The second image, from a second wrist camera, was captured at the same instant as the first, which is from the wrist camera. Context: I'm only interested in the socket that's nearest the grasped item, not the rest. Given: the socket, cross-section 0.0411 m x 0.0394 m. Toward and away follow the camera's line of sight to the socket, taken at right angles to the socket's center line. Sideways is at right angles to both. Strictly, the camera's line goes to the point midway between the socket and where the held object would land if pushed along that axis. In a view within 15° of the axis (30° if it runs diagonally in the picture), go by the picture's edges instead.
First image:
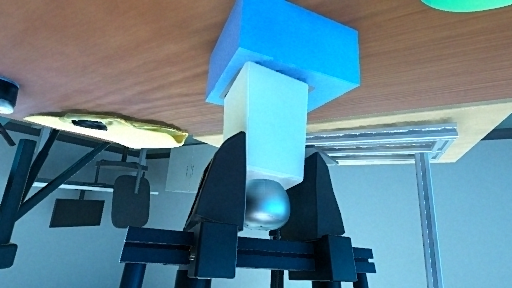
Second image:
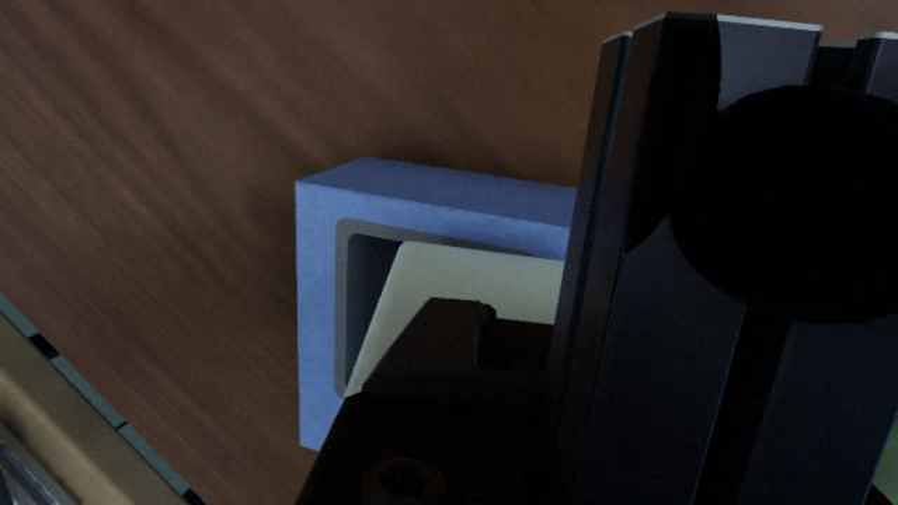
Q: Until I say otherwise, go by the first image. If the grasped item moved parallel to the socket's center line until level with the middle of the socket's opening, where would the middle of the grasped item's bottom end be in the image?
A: [264, 82]

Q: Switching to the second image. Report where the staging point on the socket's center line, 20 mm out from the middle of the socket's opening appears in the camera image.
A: [387, 379]

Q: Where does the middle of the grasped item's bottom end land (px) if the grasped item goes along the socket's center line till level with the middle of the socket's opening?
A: [484, 323]

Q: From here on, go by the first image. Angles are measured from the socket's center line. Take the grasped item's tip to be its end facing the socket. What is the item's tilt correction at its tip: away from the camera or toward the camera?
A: The tip needs 15° toward the camera.

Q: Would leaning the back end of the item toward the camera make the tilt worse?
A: Yes

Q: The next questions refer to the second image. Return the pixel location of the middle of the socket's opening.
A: [424, 333]

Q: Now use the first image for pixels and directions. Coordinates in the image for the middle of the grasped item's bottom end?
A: [264, 91]

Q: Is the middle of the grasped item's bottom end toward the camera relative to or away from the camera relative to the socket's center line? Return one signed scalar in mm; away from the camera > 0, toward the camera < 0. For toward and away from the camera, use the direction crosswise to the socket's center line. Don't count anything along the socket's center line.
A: -14.4

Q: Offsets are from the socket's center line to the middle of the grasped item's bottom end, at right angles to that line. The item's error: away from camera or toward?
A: Toward the camera.

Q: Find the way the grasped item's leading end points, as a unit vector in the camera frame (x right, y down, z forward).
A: [0.05, -0.88, 0.48]

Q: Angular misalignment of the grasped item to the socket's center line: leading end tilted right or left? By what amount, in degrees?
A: Left, 1 degree

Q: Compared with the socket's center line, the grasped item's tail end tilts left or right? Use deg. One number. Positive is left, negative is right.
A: -1

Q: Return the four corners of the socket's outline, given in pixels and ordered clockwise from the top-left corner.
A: [244, 70], [309, 88], [277, 109], [223, 97]

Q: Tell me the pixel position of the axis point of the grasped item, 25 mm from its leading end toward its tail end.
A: [262, 129]

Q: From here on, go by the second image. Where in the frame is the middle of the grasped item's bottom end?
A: [476, 335]

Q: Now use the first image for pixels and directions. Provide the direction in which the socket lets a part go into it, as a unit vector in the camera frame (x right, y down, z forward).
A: [0.06, -0.97, 0.24]

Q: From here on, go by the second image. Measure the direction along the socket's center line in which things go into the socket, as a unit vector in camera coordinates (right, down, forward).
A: [0.32, -0.31, 0.89]

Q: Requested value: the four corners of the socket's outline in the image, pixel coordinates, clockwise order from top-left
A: [347, 231], [522, 265], [499, 433], [345, 389]

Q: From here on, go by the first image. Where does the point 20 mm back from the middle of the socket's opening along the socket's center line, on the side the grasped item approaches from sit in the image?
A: [262, 123]

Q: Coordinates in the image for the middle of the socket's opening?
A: [263, 93]

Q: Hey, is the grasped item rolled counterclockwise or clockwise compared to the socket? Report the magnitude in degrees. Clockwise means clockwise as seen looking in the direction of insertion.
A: Clockwise, 1 degree

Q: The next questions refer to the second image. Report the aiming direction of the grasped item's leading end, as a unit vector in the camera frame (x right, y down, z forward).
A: [0.08, -0.25, 0.96]

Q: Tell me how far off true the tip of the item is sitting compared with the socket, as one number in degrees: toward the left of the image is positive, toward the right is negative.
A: 10°
